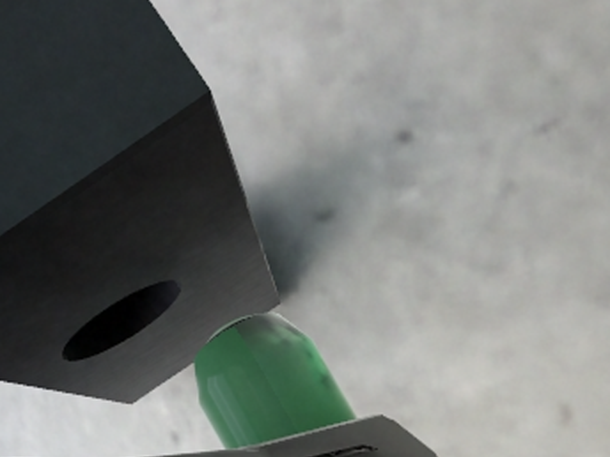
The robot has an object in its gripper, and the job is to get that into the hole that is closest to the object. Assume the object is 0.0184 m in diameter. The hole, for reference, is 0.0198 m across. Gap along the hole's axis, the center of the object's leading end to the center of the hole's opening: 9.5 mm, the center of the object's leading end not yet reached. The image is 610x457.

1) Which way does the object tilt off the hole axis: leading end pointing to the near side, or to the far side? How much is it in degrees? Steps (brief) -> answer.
If it were straight, the object would be seen about 79° from end-on
It's seen about 73° from end-on
Its back end leans 79 - 73 = 6° to the near side, so its leading end points to the far side
Answer: 6 deg to the far side
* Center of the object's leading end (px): (230, 328)
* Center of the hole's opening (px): (123, 321)
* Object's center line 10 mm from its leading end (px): (264, 388)
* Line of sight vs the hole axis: 75 deg
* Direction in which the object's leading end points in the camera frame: [-0.49, -0.86, 0.16]
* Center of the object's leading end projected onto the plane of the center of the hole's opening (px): (193, 274)
